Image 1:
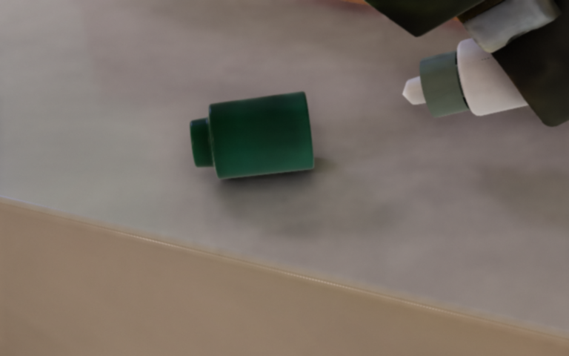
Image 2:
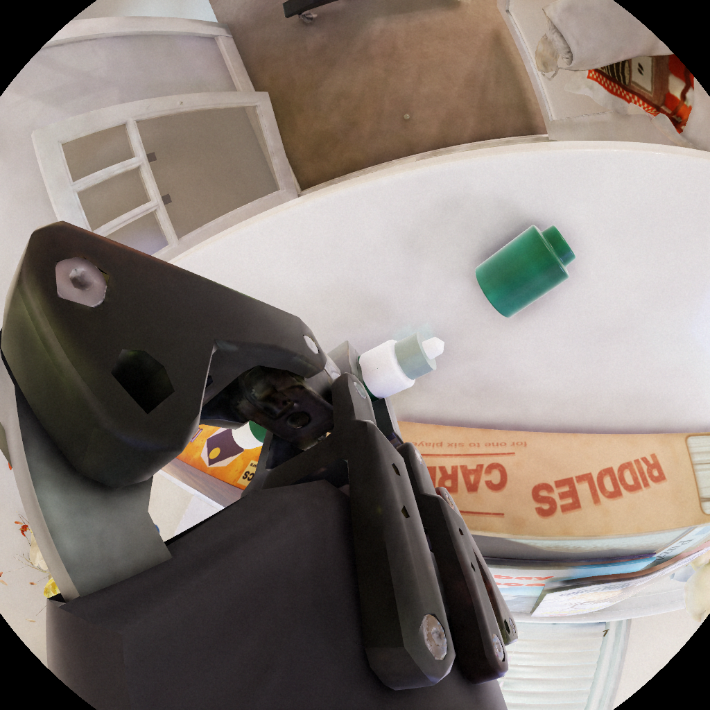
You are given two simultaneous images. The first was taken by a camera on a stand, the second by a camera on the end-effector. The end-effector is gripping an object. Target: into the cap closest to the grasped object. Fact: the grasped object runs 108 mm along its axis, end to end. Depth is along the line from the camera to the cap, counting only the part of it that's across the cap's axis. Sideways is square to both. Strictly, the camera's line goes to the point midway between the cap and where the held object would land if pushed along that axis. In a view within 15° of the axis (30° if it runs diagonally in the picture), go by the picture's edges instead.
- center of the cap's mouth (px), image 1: (309, 129)
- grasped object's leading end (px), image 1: (402, 94)
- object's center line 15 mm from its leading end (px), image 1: (463, 80)
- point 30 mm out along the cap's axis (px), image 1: (435, 114)
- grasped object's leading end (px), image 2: (444, 342)
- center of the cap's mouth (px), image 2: (493, 292)
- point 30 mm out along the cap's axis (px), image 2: (427, 338)
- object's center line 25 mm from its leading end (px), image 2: (382, 371)
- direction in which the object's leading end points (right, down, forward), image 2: [0.80, -0.41, -0.44]
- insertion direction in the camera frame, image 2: [0.55, -0.44, -0.71]
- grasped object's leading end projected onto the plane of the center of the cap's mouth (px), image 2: (498, 306)
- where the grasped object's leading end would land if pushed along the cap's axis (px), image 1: (306, 105)
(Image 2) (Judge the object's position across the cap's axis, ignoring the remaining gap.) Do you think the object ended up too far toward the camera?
Yes
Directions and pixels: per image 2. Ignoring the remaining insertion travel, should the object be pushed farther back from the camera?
Yes.
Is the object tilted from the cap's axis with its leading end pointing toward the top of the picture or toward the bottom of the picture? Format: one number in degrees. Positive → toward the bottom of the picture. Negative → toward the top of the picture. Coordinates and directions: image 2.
7
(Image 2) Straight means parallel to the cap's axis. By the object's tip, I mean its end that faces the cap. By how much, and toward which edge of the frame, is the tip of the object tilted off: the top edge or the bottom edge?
7° toward the bottom edge
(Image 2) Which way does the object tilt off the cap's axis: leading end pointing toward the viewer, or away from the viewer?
away
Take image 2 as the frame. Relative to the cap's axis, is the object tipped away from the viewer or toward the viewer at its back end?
toward
